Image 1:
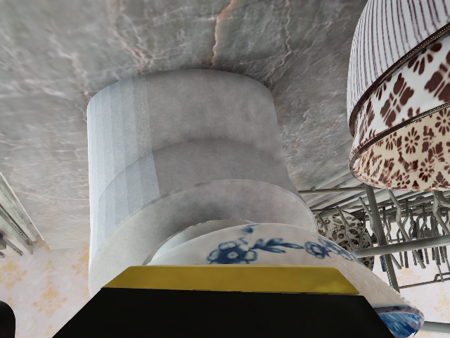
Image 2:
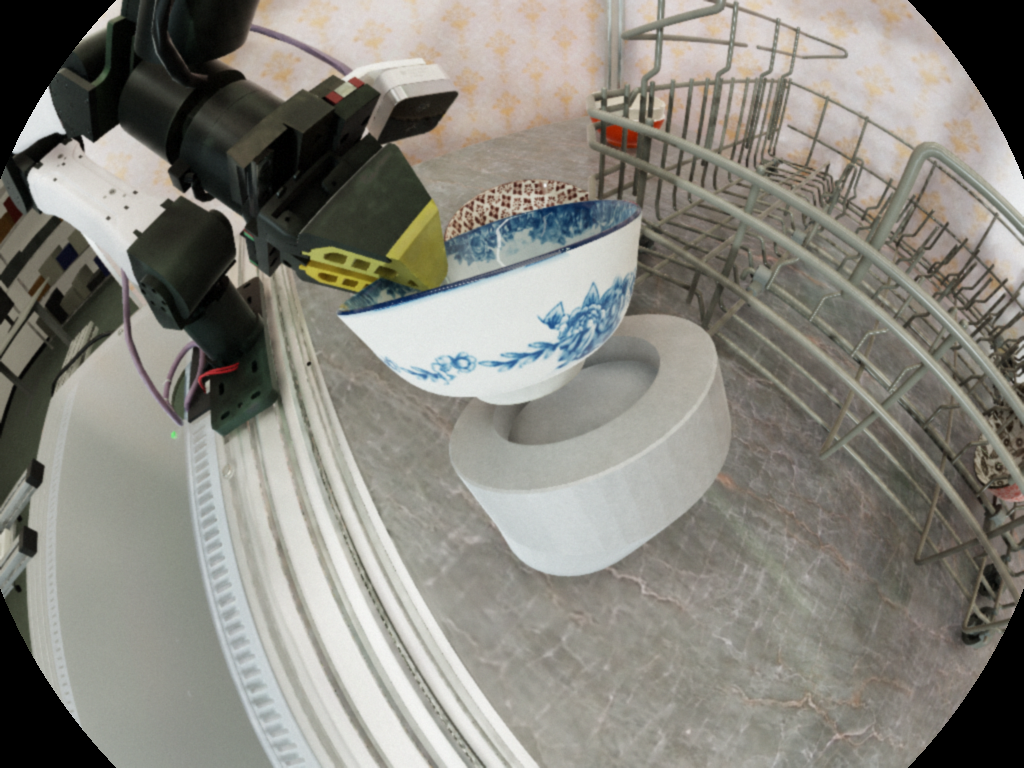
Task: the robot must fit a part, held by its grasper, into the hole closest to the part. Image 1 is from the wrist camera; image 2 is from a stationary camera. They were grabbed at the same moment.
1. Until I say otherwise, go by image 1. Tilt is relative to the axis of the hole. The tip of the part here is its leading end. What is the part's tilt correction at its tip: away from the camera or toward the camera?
The tip needs 9° away from the camera.
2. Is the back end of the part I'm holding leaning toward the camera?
No.
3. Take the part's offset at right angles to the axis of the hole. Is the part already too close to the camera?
Yes
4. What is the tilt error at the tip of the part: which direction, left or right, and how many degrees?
Left, 2°
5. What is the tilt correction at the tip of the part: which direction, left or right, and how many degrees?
Right, 2°
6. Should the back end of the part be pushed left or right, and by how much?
Left, 2°
